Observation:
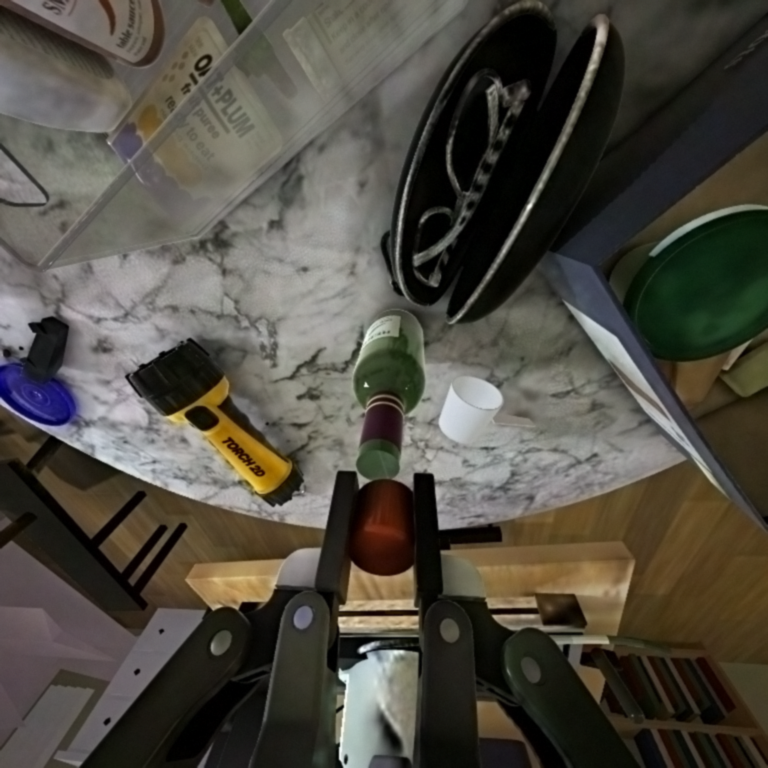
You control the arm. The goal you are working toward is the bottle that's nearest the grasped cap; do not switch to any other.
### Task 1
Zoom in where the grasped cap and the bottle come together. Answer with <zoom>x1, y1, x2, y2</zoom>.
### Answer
<zoom>310, 400, 490, 580</zoom>
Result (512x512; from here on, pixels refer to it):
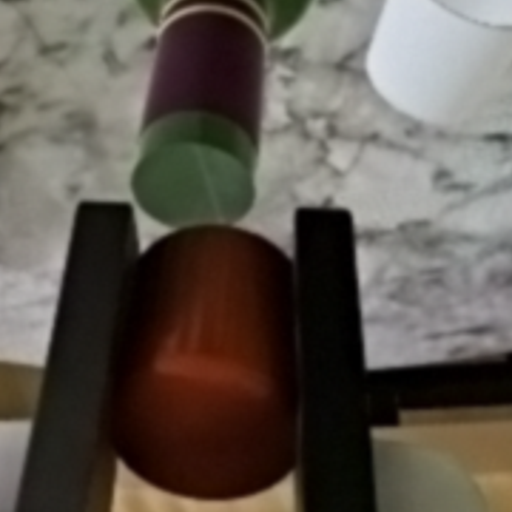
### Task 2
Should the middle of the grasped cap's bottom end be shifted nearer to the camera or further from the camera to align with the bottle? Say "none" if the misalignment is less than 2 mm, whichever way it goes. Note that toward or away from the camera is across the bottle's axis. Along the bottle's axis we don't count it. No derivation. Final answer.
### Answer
further
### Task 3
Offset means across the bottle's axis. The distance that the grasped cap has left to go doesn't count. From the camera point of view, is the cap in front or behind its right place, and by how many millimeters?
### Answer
In front, 5.0 mm
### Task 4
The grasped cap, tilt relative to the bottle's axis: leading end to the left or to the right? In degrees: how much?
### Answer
left, 1 degree
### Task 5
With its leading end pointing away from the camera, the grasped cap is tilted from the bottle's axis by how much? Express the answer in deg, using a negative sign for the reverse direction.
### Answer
+8
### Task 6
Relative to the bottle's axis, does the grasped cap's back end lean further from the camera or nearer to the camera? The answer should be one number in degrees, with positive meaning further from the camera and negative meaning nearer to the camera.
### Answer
-8
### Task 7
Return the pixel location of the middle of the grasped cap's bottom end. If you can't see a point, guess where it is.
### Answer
(216, 292)
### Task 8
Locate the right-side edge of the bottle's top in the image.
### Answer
(255, 197)
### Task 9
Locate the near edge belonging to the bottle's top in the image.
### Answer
(197, 143)
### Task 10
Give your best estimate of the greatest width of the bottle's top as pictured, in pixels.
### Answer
125 px
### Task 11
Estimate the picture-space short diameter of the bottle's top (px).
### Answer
89 px
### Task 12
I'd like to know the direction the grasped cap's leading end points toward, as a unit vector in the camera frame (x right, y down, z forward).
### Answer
[0.06, -0.38, 0.92]
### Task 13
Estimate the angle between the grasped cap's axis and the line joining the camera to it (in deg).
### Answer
44 degrees
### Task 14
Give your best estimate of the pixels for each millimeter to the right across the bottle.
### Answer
6.1
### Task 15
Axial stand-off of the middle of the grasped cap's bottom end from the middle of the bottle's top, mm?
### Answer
22.6 mm
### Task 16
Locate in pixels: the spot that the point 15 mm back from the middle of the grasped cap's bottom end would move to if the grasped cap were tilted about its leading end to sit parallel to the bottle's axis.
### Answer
(207, 396)
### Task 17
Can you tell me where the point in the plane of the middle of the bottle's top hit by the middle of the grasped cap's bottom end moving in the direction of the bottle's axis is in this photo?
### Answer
(227, 171)
